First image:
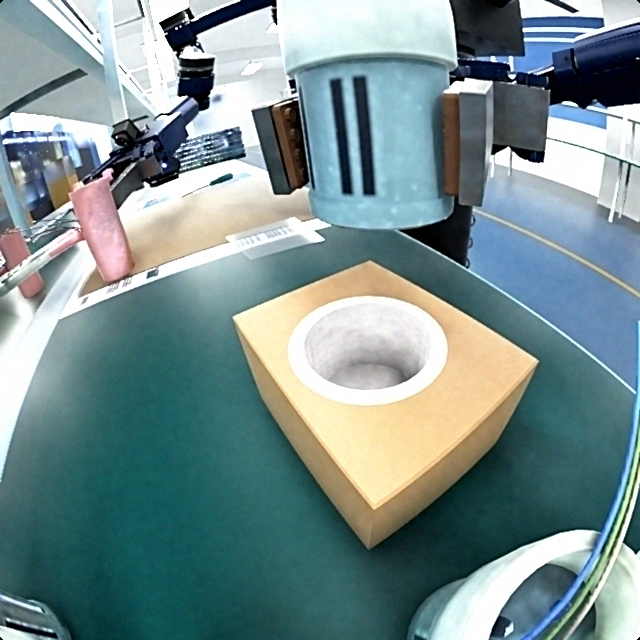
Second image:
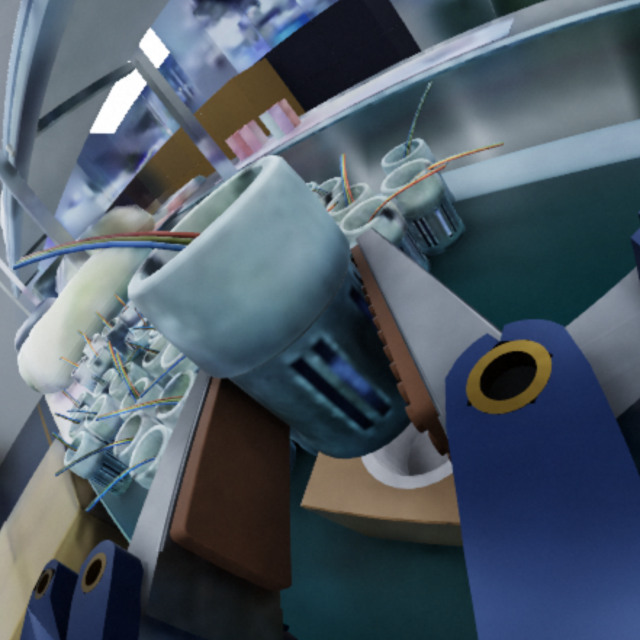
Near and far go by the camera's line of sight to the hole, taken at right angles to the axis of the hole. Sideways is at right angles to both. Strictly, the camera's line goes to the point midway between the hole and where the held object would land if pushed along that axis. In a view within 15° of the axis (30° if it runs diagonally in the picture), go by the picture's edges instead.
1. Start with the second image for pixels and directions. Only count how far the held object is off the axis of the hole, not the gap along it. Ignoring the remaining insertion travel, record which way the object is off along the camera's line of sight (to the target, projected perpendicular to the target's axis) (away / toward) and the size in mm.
Toward, 9.2 mm
